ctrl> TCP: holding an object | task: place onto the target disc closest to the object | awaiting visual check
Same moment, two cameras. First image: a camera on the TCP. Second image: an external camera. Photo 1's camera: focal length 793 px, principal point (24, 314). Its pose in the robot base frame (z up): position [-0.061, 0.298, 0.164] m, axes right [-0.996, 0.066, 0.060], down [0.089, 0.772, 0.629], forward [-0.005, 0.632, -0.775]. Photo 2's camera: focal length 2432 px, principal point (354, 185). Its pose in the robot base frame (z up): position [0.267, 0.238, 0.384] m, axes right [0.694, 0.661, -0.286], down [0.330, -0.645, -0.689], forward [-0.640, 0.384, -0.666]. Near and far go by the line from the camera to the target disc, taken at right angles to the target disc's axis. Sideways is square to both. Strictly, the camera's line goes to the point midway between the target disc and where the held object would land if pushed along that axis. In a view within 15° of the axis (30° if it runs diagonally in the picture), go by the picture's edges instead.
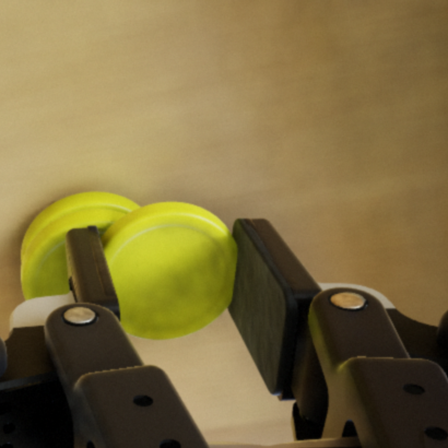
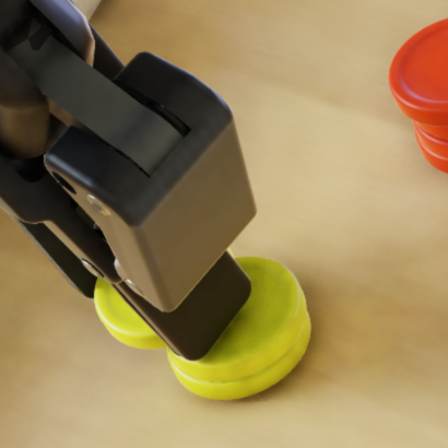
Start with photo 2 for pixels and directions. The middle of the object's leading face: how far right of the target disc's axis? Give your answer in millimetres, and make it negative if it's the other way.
-9.7
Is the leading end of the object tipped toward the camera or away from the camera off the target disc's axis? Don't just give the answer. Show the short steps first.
Leading end at (170, 290)
10 mm back along its center line: (152, 263)
If it were straight, that would be at (154, 260)
The difference has a component of 2.2 px toward the camera
At about 3.07 px/mm, that's 2.2 / 3.07 = 0.7 mm
Its tail end leans asin(0.7 / 10) = 4° that way, so its leading end points away from the camera
=> away
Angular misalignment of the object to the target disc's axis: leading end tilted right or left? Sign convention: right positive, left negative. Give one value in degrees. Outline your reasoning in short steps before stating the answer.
Leading end at (170, 290)
10 mm back along its center line: (152, 263)
If it were straight, that would be at (154, 260)
The difference has a component of 3.8 px left
At about 4.66 px/mm, that's 3.8 / 4.66 = 0.8 mm
Its tail end leans asin(0.8 / 10) = 5° that way, so its leading end points right
=> 5
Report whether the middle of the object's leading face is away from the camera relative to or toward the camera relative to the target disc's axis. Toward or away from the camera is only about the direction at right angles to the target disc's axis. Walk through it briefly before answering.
Photo 2: leading end at (170, 290), target disc at (229, 309)
Photo 1: leading end at (162, 267), target disc at (93, 282)
Let g be the gap along the axis, d the offset away from photo 2's camera, and s the offset to the right in photo 2
s ≈ -9.7 mm
In photo 2 it looks 9.3 mm out along the axis: 0.73 g + 0.68 d + 0.01 s = 9.3
In photo 1 it looks 15.2 mm across the axis (right is positive): 0.83 d - 0.56 s = 15.2
Solving: g = 1.9 mm, d = 11.8 mm
=> away
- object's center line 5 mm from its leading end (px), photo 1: (166, 278)
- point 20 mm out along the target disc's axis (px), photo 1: (106, 341)
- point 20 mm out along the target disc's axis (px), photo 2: (198, 246)
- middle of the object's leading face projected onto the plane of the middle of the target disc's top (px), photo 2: (172, 296)
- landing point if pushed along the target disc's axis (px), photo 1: (160, 262)
